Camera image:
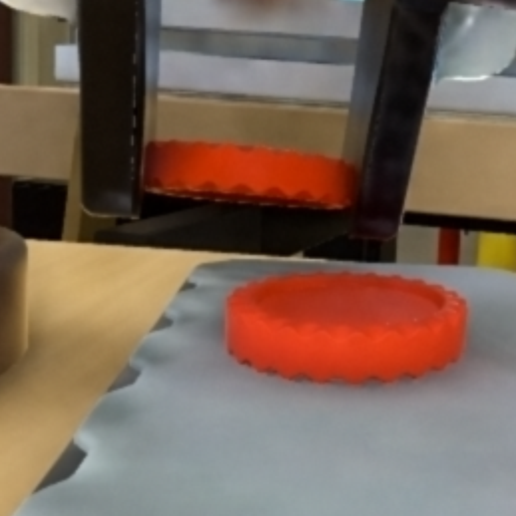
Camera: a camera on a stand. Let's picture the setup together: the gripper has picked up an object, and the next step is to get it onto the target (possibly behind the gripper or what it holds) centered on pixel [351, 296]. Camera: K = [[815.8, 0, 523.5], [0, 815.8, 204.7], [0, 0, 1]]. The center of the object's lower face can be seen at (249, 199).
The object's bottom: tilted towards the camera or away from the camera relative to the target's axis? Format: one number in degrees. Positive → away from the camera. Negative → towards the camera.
-11

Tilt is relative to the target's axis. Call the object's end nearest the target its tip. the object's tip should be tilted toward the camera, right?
no

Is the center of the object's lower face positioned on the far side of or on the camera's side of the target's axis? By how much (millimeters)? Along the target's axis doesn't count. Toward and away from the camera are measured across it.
far side, 16.2 mm

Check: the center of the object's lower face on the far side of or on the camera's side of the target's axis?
far side

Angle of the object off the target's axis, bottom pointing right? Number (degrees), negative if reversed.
-2

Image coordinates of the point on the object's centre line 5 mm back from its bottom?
(252, 165)

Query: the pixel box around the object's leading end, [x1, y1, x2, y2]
[131, 187, 358, 209]

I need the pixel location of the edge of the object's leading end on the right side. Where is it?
(358, 208)

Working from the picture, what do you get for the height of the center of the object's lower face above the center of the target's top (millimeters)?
10.5 mm

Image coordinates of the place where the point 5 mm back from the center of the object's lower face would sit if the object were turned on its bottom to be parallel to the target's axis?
(251, 165)

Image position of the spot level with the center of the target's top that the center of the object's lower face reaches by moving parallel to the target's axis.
(247, 267)
